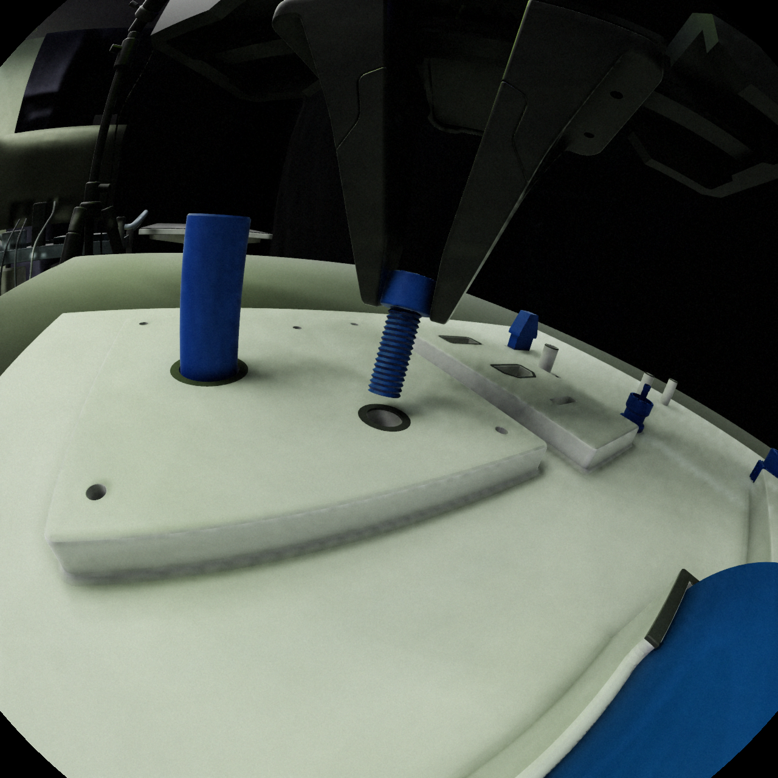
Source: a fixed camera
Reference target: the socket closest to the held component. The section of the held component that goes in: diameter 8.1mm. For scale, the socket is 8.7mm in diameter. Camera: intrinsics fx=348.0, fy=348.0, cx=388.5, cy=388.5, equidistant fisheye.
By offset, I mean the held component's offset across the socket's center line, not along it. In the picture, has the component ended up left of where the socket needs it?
Yes

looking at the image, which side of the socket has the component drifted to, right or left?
left

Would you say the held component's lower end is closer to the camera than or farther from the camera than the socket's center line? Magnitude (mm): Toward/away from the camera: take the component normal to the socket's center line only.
2.4 mm farther

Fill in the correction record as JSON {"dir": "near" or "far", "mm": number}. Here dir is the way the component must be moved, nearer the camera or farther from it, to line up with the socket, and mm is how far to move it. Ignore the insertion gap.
{"dir": "near", "mm": 2.4}

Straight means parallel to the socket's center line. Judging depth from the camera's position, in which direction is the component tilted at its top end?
Away from the camera's position

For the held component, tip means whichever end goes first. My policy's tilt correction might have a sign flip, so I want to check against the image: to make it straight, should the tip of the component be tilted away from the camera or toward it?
The tip should be tilted away from the camera.

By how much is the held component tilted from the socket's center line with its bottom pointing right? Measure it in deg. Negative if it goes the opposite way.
-2

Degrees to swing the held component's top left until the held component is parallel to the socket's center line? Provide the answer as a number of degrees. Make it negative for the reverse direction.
2
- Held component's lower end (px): [383, 393]
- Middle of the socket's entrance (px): [384, 416]
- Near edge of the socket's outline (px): [382, 425]
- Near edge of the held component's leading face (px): [383, 396]
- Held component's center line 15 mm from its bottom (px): [399, 332]
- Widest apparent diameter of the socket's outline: 37 px
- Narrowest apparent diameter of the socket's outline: 18 px
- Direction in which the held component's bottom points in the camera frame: [-0.25, 0.96, 0.13]
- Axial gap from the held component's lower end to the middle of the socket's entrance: 4.8 mm
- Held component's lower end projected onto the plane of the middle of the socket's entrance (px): [379, 410]
